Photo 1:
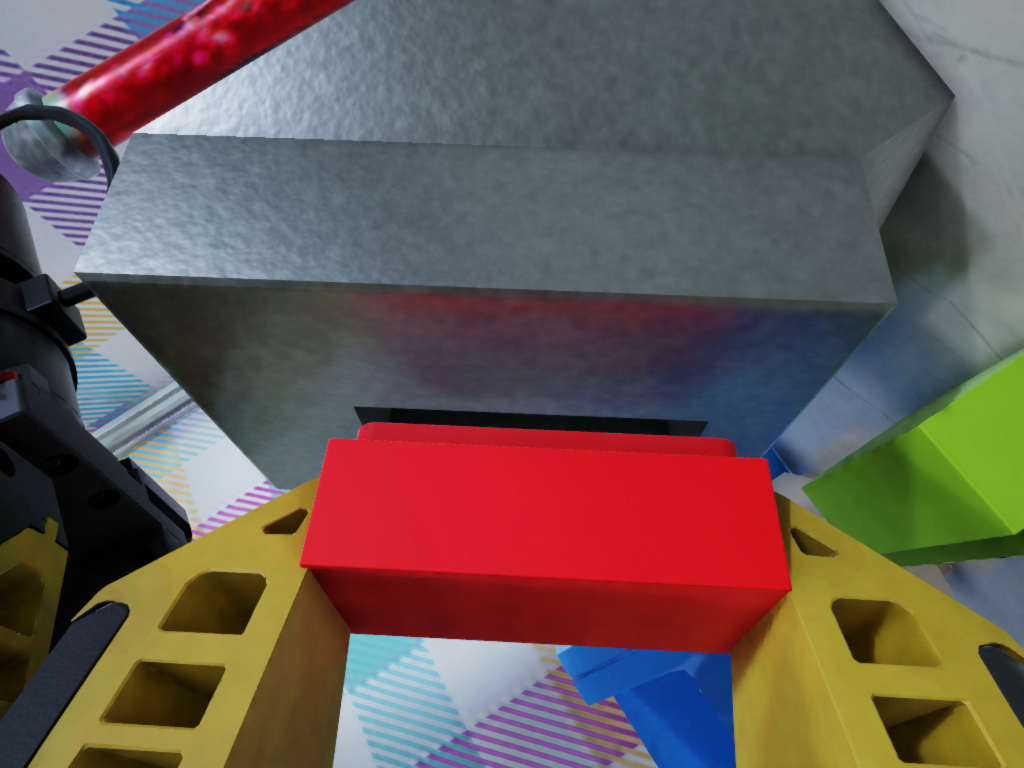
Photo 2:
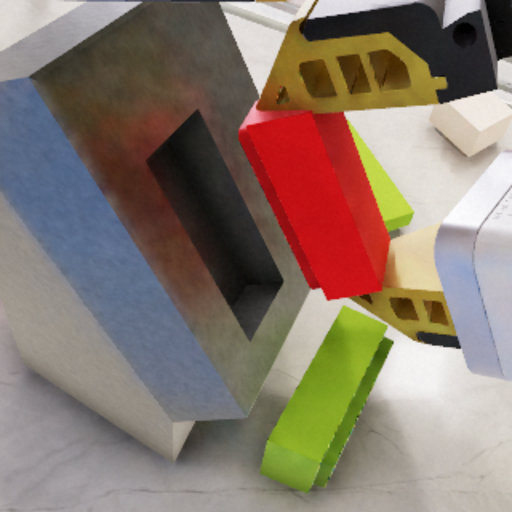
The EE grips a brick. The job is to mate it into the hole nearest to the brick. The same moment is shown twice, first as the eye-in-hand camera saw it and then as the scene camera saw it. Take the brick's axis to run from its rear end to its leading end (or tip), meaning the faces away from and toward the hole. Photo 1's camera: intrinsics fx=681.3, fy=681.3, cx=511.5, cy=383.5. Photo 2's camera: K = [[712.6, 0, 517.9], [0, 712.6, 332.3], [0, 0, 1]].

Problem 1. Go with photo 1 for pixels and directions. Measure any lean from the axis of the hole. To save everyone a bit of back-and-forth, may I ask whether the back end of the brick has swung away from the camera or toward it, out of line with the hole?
Toward

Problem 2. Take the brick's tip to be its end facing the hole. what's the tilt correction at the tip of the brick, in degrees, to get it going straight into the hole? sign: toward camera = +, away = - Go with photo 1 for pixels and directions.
+7.9°

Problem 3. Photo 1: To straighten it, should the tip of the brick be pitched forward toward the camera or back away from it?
The tip should be pitched forward toward the camera.

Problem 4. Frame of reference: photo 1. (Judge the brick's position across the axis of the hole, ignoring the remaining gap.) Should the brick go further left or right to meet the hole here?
left

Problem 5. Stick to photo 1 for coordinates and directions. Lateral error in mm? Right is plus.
2.8 mm

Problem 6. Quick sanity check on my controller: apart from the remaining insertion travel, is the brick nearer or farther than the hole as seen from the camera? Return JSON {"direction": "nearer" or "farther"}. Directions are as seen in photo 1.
{"direction": "nearer"}
